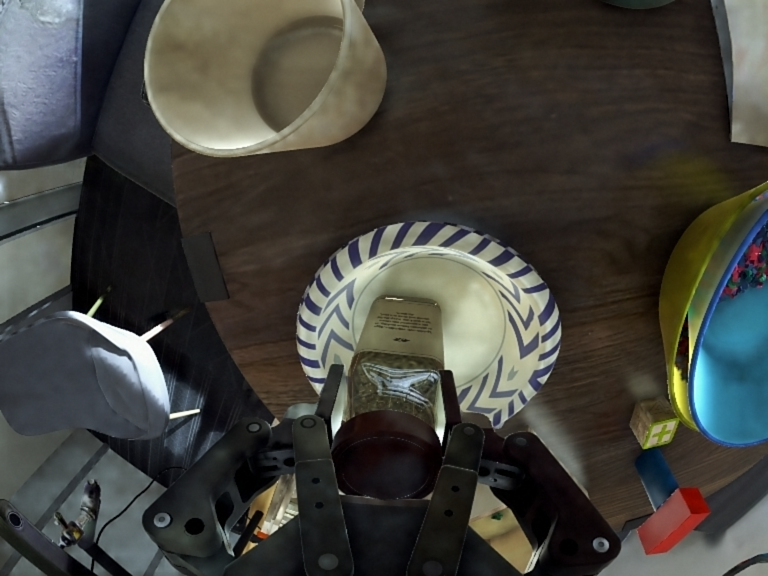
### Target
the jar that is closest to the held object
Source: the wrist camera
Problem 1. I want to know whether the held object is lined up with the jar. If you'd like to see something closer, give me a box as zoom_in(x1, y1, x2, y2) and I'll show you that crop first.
zoom_in(300, 330, 490, 520)
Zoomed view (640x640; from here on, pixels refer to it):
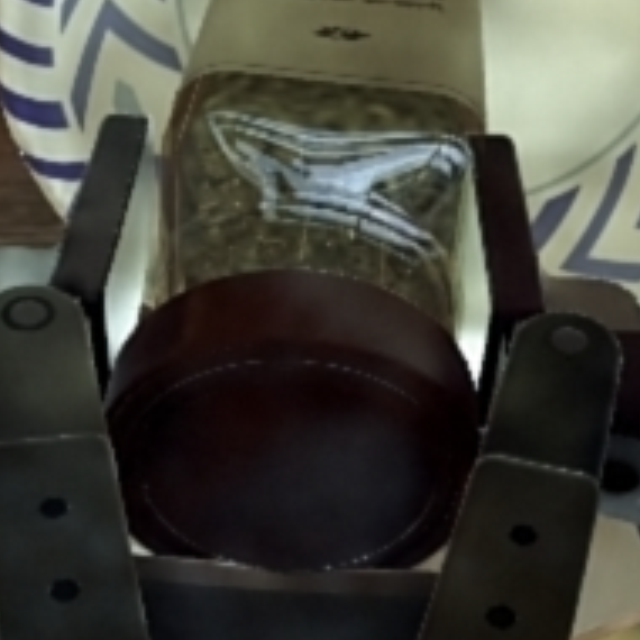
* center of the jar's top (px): (295, 373)
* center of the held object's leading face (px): (291, 408)
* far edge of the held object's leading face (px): (273, 524)
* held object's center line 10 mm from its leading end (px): (288, 469)
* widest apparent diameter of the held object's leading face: 366 px
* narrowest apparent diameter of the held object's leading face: 258 px
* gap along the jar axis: 6.2 mm
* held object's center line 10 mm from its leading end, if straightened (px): (281, 472)
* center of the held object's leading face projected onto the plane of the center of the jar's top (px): (297, 371)
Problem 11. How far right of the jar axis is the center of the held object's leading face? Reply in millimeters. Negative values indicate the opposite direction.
0.2
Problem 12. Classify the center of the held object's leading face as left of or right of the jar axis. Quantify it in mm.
right, 0.2 mm
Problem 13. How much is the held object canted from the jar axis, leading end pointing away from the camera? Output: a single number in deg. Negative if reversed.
4
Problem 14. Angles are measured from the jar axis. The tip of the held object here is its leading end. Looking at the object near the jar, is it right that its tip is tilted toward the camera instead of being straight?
No
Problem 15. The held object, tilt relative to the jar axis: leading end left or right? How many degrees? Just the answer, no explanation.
left, 4°
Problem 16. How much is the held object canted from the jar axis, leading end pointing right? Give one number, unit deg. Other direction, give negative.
-4
